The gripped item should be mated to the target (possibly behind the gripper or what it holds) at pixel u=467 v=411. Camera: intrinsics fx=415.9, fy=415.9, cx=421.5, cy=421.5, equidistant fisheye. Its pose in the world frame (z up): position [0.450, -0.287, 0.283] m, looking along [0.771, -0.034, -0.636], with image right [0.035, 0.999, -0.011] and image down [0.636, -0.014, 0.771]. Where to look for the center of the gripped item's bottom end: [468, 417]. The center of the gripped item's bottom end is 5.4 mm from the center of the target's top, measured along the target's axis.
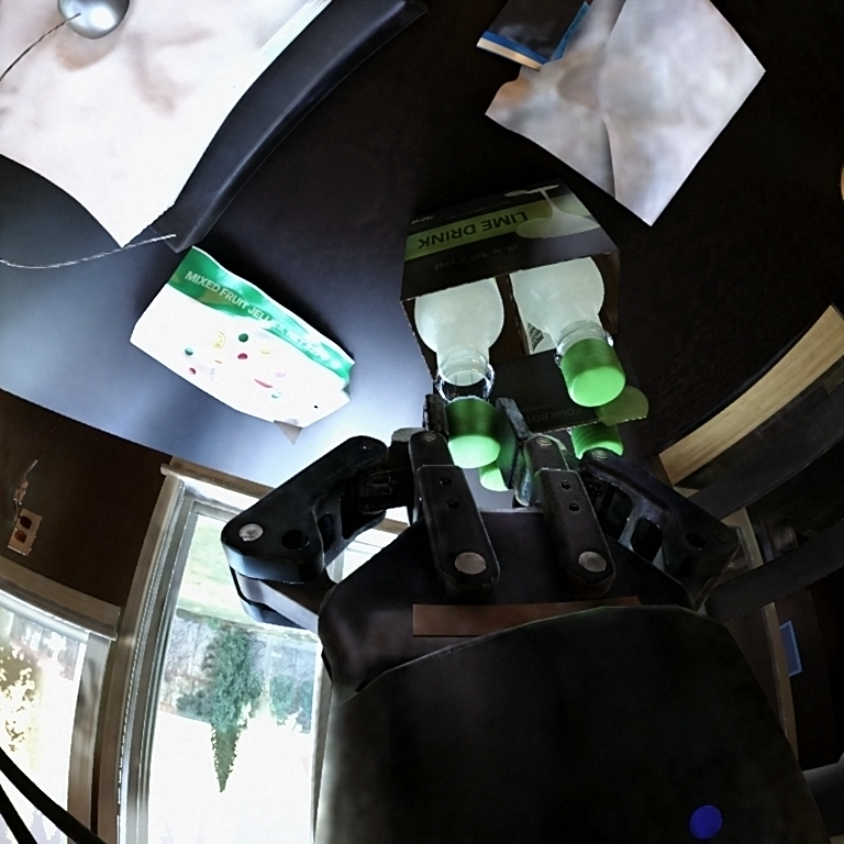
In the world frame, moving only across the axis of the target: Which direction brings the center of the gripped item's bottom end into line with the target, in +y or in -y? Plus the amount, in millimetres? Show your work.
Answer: Move right ≈ -0.1 mm, along [-0.10, 0.99, 0.00]
Move away from the camera ≈ 2.5 mm, along [0.99, 0.10, 0.00]
y: -0.1 × 0.99 + 2.5 × 0.1 = 0.2 mm
Final answer: +y, 0.2 mm
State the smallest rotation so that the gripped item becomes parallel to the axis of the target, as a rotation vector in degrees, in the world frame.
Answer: [0, -2, 0]
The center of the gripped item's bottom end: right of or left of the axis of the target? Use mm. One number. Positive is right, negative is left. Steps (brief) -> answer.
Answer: Leading end at [468, 417], target at [467, 411]
Gap along the axis ≈ 5.4 mm
Pushed straight on, it lands at [467, 407]
Its miss has a component of 0.3 px right
Scale that way ≈ 2.34 px/mm
Offset = 0.3 / 2.34 = 0.1 mm
Final answer: +0.1
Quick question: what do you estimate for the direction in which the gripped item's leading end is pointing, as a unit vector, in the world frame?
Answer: [-0.03, 0.00, -1.00]
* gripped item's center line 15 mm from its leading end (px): [470, 446]
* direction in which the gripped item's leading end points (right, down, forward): [0.01, -0.79, 0.62]
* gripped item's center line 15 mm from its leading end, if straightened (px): [470, 446]
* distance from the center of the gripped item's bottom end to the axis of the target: 2.5 mm
